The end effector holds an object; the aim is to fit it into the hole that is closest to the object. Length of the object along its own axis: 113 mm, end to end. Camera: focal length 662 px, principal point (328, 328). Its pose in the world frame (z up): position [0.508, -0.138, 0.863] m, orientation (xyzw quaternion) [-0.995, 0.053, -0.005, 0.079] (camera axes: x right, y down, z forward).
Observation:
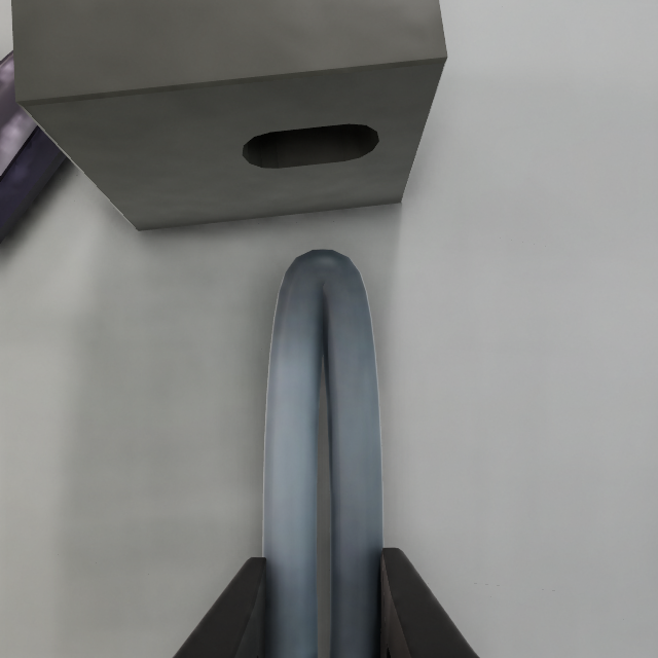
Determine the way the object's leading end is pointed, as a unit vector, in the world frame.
[0.10, 0.99, 0.07]

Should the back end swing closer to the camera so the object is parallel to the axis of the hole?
Yes

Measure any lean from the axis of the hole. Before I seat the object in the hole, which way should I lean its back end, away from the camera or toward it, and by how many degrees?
Toward the camera, by 3.6 degrees.

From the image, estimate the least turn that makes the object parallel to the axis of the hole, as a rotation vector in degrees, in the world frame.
[-4, 0, 6]
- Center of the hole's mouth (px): (310, 147)
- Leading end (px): (322, 249)
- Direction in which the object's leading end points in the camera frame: [0.00, -1.00, 0.09]
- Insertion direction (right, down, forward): [-0.11, -0.98, 0.16]
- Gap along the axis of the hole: 18.5 mm
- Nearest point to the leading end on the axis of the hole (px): (322, 248)
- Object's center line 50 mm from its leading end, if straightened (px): (356, 546)
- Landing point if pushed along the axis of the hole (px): (310, 148)
